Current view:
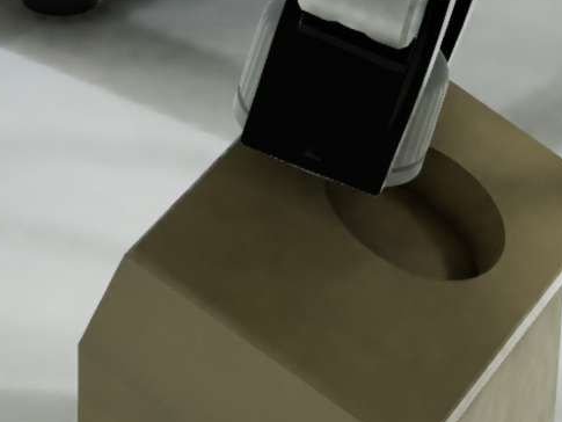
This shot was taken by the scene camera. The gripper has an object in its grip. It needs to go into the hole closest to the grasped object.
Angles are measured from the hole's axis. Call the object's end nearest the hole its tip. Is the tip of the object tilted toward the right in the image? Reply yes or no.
yes
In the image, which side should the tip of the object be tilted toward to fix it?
Left
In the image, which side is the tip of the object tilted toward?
Right
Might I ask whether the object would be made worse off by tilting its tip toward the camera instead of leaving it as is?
Yes
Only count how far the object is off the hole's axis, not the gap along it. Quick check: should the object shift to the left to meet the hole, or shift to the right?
It should shift to the right.
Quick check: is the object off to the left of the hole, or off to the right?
It's off to the left.
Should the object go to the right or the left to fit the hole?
It should go to the right.
